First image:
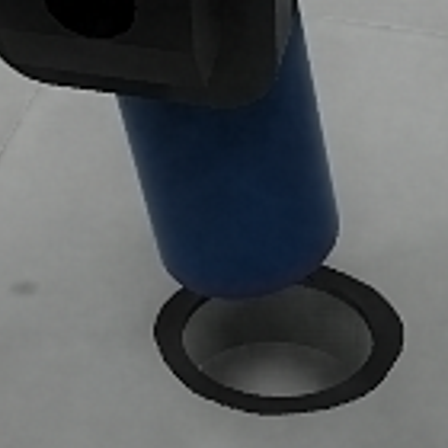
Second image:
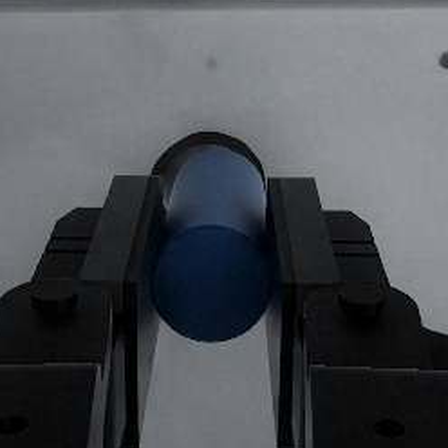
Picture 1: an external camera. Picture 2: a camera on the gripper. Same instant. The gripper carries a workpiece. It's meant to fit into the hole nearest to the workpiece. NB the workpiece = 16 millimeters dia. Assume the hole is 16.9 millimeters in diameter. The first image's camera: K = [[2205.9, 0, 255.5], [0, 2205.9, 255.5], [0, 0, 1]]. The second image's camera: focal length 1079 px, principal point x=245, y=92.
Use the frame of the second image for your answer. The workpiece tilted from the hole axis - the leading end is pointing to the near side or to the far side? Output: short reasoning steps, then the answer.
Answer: Leading end at x=218, y=193
30 mm back along its center line: x=214, y=242
If it were straight, that would be at x=249, y=268
The difference has a component of 35.6 px to the near side
At about 6.04 px/mm, that's 35.6 / 6.04 = 5.9 mm
Its tail end leans asin(5.9 / 30) = 11° that way, so its leading end points to the far side
Answer: Far side
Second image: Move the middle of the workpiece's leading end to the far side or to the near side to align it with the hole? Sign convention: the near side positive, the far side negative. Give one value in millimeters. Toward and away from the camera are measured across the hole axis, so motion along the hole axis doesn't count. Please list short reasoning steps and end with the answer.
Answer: The second image: leading end at x=218, y=193, hole at x=206, y=188
The first image: leading end at x=249, y=236, hole at x=277, y=333
Let g be the gap along the axis, d the offset away from the second image's camera, and s the offset to the right in the second image
s ≈ 1.7 mm
In the second image it looks 1.6 mm out along the axis: 0.4 g + 0.92 d - 0.01 s = 1.6
In the first image it looks 8.4 mm out along the axis: 0.78 g + 0.1 d + 0.62 s = 8.4
Solving: g = 9.7 mm, d = -2.5 mm
Answer: -2.5
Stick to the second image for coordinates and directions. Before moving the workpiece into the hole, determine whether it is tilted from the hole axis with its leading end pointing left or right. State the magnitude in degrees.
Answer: Right, 6°
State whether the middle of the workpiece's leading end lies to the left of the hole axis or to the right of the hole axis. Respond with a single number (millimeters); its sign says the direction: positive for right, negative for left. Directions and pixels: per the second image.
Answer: 1.7
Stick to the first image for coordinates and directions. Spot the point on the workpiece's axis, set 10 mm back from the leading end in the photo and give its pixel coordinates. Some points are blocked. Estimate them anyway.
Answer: x=230, y=152
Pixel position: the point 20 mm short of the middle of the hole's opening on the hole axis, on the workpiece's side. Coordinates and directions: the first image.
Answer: x=284, y=148
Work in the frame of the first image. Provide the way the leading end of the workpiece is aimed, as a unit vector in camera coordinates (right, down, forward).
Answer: [0.16, 0.70, 0.70]
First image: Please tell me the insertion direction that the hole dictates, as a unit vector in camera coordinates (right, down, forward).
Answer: [-0.02, 0.80, 0.60]
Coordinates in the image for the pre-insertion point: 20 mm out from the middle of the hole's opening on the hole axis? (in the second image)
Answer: x=223, y=232
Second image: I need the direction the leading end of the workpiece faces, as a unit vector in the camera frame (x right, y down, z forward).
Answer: [0.00, -0.15, 0.99]
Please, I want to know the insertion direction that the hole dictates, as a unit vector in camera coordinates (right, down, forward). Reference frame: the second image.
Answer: [-0.18, -0.29, 0.94]
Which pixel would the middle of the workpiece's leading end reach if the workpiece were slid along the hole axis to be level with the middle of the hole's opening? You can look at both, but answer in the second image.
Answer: x=210, y=173
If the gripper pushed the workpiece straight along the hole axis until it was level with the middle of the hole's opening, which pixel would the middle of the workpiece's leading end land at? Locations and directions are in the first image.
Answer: x=247, y=324
